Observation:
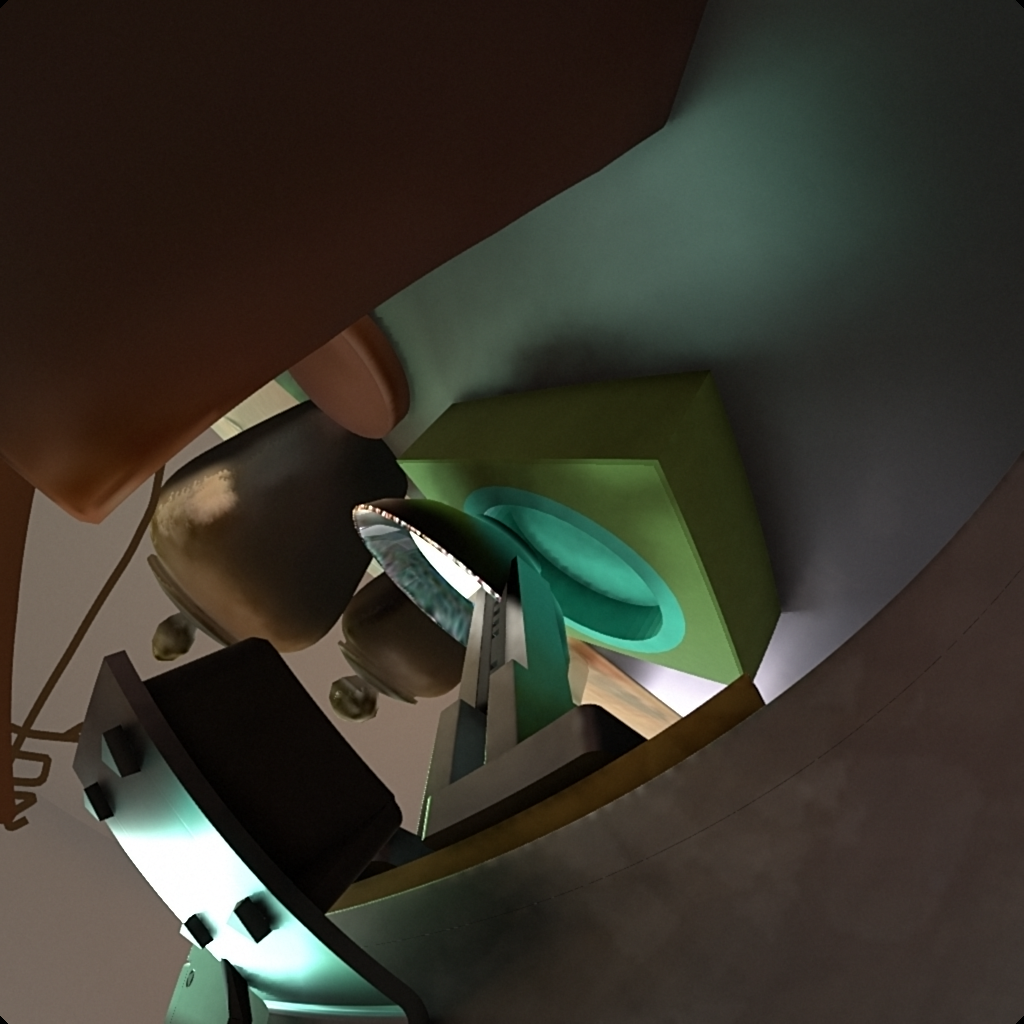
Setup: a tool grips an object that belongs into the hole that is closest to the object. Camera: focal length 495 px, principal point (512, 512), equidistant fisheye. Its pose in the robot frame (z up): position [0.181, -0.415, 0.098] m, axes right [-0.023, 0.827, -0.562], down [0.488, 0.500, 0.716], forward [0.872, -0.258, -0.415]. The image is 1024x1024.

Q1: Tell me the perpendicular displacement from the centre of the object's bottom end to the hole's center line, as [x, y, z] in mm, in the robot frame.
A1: [10.9, 21.9, 0.0]
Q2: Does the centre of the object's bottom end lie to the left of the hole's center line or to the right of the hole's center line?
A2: left
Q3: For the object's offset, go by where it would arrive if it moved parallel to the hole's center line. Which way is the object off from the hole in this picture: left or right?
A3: left
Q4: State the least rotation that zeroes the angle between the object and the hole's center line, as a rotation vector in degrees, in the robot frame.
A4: [-3, 1, 0]
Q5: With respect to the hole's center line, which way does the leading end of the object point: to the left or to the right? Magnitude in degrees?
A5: 3 degrees right
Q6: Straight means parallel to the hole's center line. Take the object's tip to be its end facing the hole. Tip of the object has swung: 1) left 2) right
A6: 2
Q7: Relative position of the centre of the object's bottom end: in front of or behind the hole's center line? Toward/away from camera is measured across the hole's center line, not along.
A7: in front
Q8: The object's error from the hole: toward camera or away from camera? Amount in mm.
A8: Toward camera, 6.9 mm.
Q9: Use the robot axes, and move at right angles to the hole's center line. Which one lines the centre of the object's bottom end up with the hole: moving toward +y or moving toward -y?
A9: +y
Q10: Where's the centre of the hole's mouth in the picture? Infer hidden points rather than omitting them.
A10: (567, 579)
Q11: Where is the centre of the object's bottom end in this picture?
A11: (505, 546)
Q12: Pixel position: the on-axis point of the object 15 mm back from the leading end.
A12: (476, 579)
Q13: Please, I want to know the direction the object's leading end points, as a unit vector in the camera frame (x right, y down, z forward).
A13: [0.60, -0.68, 0.41]
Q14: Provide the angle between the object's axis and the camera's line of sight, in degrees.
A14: 69
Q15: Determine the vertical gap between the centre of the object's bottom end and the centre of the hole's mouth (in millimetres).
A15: 5.9
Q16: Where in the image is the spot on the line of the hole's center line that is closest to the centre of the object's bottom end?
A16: (558, 593)
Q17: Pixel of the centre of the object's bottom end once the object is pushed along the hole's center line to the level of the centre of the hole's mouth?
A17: (515, 532)
